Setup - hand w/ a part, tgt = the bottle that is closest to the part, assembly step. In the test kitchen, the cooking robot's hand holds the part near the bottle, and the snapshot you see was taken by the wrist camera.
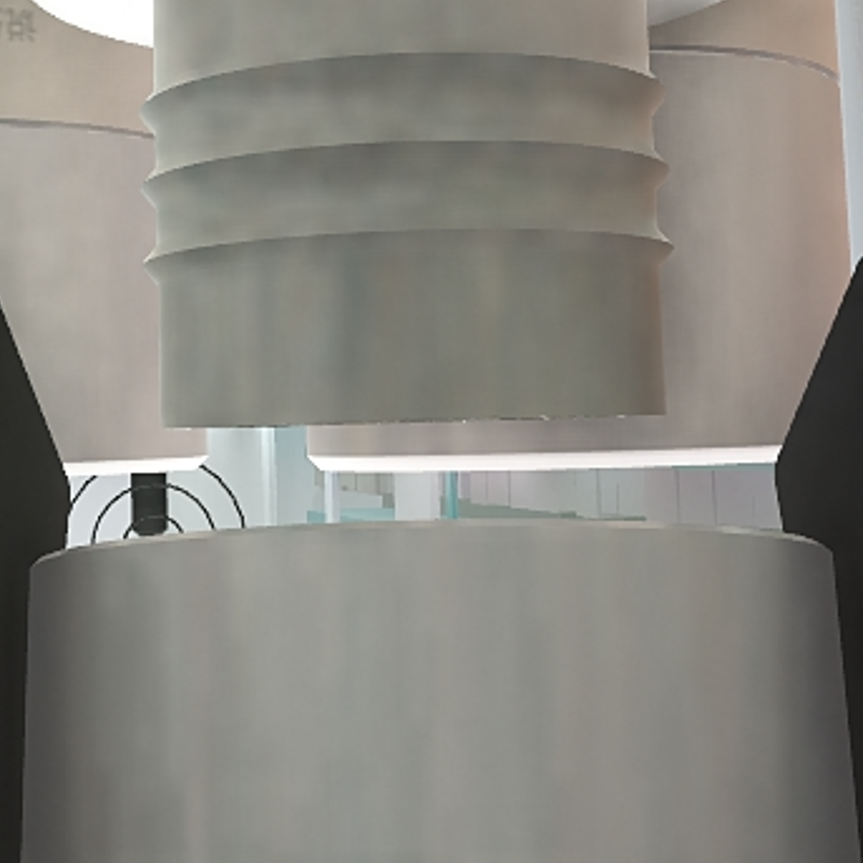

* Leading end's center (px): (425, 563)
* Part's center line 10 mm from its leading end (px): (431, 765)
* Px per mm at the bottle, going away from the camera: 0.1
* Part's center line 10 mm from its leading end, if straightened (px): (432, 761)
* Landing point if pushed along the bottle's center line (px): (420, 422)
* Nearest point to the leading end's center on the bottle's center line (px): (417, 563)
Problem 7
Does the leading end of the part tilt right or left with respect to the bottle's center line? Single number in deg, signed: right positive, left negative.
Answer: 0
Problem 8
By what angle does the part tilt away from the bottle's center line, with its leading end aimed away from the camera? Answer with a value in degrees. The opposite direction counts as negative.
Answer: +9
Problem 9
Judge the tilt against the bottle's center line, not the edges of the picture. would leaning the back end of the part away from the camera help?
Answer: yes
